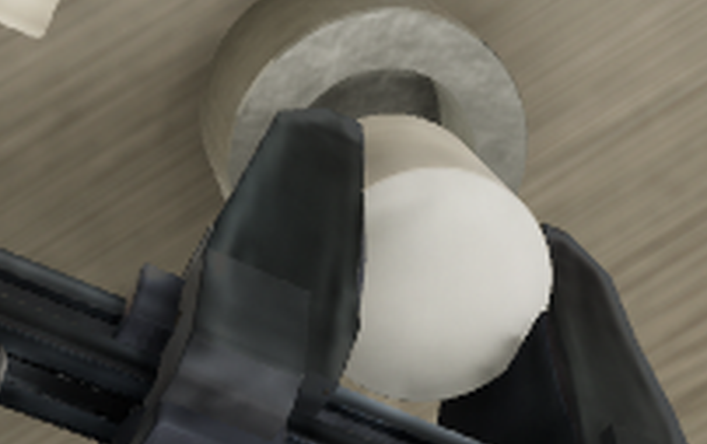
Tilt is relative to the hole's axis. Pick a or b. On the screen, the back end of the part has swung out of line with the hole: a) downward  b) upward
b

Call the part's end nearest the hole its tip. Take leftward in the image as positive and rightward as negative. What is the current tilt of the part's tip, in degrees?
-6°

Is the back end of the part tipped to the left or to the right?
left

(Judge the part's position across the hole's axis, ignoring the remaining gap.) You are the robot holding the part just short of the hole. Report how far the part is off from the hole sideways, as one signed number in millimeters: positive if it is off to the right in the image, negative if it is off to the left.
-5 mm

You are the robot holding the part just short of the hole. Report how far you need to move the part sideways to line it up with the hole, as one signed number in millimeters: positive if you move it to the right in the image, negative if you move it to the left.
+5 mm

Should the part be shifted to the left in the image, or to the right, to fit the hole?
It should be shifted to the right.
